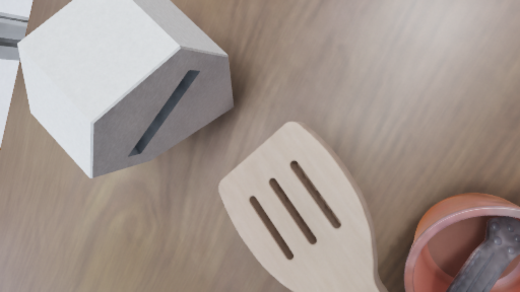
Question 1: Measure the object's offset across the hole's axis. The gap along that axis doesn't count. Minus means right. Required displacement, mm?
14.3 mm

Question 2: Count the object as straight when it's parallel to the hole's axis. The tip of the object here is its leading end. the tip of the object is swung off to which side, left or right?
right

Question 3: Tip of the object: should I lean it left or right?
Left.

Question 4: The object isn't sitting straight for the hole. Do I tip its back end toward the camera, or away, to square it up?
Away

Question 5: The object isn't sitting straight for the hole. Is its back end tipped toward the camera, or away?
Toward

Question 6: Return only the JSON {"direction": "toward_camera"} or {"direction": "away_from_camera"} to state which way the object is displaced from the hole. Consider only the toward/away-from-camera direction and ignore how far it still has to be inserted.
{"direction": "toward_camera"}
